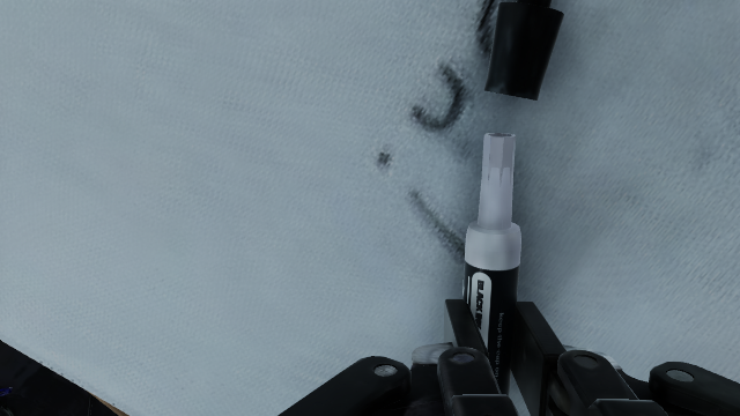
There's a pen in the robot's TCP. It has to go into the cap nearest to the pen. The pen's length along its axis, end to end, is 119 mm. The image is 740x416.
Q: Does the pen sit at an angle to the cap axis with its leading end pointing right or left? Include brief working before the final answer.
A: Leading end at [500, 135]
50 mm back along its center line: [489, 294]
If it were straight, that would be at [460, 293]
The difference has a component of 28.6 px right
At about 3.3 px/mm, that's 28.6 / 3.3 = 8.7 mm
Its rear end leans asin(8.7 / 50) = 10° that way, so its leading end points left
Answer: Left
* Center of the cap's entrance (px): [510, 95]
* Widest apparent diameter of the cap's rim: 36 px
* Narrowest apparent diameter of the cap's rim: 0 px
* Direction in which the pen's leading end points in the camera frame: [-0.01, -0.96, -0.28]
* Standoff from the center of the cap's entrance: 11.3 mm
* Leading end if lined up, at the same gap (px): [500, 134]
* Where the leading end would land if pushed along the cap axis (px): [509, 95]
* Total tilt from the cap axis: 11°
